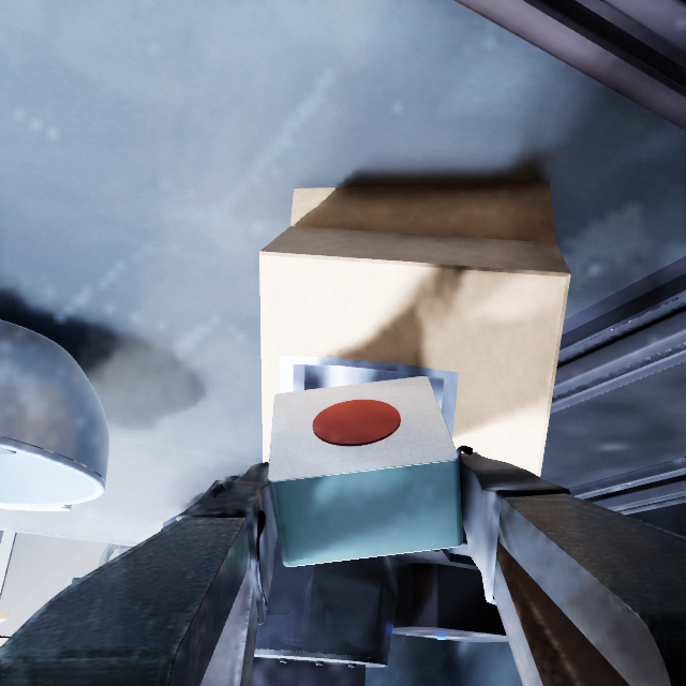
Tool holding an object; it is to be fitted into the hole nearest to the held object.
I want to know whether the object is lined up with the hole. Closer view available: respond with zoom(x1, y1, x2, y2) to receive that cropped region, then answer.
zoom(220, 290, 500, 570)
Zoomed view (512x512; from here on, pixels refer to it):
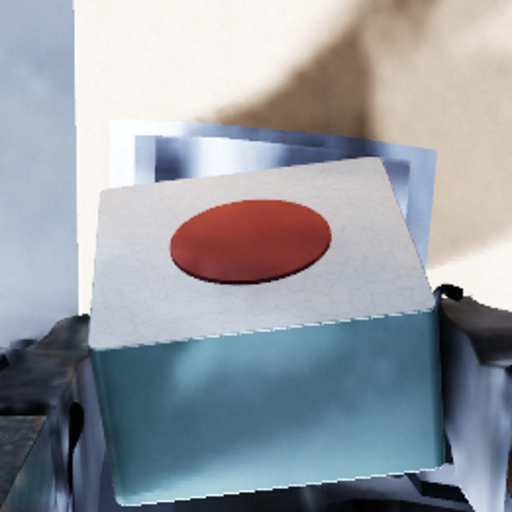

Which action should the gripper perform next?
Tilt the object's back end 12.7° to the left, pivoting on its leading end. Turn it 7.7° clockwise, as seen from its back end. Shift the object 1.4 mm to the right and 0.6 mm toward the viewer. Then guide it straight in.

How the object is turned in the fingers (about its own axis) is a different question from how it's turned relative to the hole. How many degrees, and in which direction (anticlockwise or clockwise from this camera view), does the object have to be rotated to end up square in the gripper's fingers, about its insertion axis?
4.7°, clockwise

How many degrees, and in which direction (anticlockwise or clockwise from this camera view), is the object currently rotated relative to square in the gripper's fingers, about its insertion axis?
4.7°, anticlockwise

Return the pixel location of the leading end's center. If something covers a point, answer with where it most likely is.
[248, 241]

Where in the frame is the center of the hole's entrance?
[266, 218]

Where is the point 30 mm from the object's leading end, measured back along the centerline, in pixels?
[266, 378]

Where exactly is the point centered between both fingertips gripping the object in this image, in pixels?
[262, 322]

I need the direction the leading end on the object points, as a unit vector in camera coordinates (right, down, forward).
[-0.05, -0.39, 0.92]

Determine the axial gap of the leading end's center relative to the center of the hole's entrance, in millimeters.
6.3 mm

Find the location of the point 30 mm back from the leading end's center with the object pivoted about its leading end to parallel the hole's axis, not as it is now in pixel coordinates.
[204, 368]

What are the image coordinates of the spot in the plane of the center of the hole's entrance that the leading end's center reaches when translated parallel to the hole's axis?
[255, 219]
